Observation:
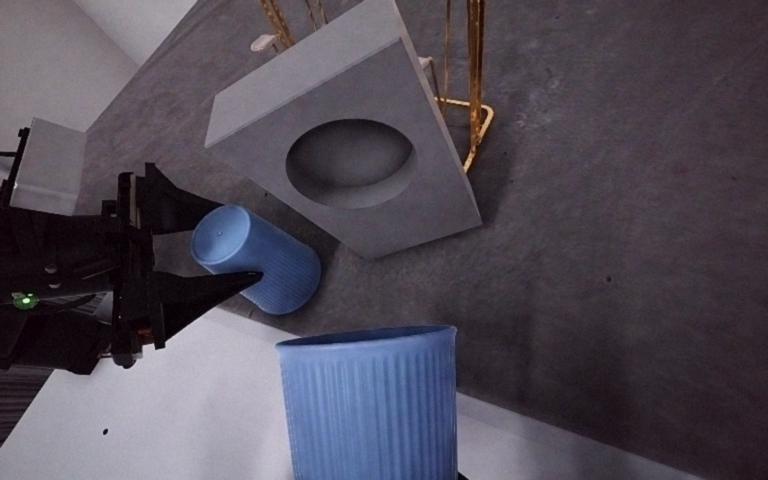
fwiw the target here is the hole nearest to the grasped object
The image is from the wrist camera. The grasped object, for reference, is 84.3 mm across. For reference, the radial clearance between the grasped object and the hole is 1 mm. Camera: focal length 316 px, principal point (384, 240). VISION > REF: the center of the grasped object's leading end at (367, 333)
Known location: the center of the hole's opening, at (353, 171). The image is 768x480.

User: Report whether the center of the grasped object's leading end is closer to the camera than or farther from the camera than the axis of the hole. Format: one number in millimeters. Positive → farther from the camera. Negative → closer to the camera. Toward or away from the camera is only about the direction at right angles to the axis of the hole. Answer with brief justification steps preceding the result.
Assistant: Leading end at (367, 333), hole at (353, 171)
Gap along the axis ≈ 107.9 mm
Pushed straight in, it lands at (353, 162)
Its miss has a component of 9.1 px closer to the camera
Scale that way ≈ 1.05 px/mm
Offset = 9.1 / 1.05 = 8.7 mm
Final answer: -8.7
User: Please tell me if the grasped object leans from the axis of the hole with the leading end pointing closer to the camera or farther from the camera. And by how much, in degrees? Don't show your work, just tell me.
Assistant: 16 deg closer
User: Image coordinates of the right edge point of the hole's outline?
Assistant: (417, 167)
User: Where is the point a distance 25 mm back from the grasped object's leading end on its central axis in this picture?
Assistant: (371, 389)
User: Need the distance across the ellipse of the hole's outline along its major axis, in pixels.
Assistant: 132
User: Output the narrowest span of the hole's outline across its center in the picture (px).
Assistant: 90
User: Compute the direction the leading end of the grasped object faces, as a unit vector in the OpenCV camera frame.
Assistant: [-0.09, -0.97, 0.22]
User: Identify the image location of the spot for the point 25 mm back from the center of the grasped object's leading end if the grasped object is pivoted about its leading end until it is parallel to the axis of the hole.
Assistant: (372, 390)
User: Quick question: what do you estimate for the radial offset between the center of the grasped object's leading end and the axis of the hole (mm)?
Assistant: 8.7
